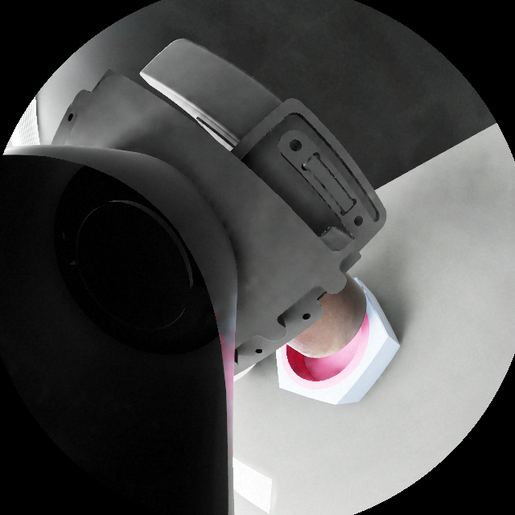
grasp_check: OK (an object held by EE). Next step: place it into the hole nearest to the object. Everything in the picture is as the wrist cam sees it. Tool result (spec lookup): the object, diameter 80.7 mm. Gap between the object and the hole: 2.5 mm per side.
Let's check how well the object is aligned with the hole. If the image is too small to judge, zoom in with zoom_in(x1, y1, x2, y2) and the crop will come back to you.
zoom_in(240, 220, 460, 440)
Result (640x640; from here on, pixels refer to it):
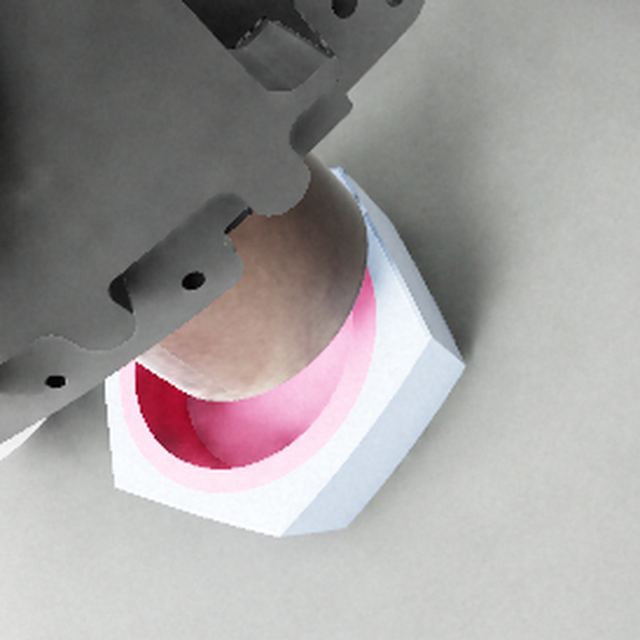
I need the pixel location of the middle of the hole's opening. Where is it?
(231, 339)
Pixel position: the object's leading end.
(253, 279)
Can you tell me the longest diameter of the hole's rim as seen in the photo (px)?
262
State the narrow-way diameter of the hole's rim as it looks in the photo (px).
202
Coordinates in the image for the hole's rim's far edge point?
(155, 295)
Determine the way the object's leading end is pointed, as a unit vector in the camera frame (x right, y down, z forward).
[0.74, 0.62, 0.28]
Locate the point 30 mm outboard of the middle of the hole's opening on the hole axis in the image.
(173, 314)
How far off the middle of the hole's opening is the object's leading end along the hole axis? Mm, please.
9.1 mm
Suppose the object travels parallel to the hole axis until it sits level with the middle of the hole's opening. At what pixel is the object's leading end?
(267, 288)
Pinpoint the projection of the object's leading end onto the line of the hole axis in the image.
(215, 333)
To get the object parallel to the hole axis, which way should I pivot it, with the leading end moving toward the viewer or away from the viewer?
Away
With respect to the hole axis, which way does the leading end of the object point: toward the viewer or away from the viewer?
Toward
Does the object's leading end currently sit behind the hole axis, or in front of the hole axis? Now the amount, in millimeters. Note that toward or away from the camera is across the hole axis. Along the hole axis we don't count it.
3.2 mm in front
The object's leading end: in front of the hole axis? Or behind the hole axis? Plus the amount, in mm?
3.2 mm in front
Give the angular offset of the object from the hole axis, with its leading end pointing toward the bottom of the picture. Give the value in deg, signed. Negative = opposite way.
7.0
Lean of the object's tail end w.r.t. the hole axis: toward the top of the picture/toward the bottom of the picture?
Up
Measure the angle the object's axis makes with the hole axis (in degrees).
9.6
